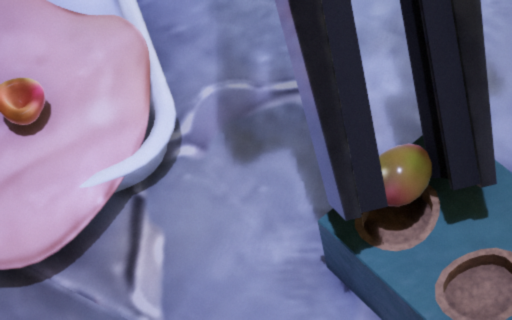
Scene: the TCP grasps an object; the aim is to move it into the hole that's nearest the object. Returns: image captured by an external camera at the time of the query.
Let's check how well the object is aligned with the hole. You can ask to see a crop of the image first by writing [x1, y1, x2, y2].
[320, 110, 470, 260]
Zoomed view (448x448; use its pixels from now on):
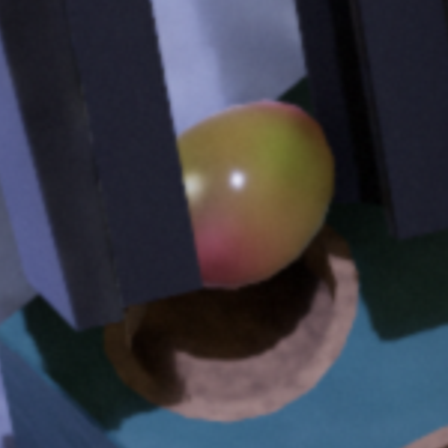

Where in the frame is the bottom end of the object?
x=240, y=203

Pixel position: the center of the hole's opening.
x=232, y=307

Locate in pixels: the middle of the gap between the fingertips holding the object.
x=265, y=224

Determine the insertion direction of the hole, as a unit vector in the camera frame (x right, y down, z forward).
[0.15, 0.56, 0.81]

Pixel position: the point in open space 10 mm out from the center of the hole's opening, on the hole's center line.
x=229, y=254

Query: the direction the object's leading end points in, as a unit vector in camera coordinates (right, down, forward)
[0.29, 0.46, 0.84]

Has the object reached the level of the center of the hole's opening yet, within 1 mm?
no

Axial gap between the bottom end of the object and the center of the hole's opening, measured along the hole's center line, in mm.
11.0 mm

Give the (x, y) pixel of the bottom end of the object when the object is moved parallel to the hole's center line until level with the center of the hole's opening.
x=244, y=263

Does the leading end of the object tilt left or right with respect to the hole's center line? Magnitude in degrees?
8° right

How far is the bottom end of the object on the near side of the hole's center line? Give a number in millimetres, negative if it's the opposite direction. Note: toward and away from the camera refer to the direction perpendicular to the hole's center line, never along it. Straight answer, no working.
-5.1

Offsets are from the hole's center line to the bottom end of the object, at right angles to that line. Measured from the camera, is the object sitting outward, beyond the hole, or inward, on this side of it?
Outward

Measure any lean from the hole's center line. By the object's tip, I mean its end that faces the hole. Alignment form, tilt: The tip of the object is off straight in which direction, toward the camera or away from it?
The tip is off straight by 6° away from the camera.

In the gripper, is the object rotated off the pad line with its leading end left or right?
right
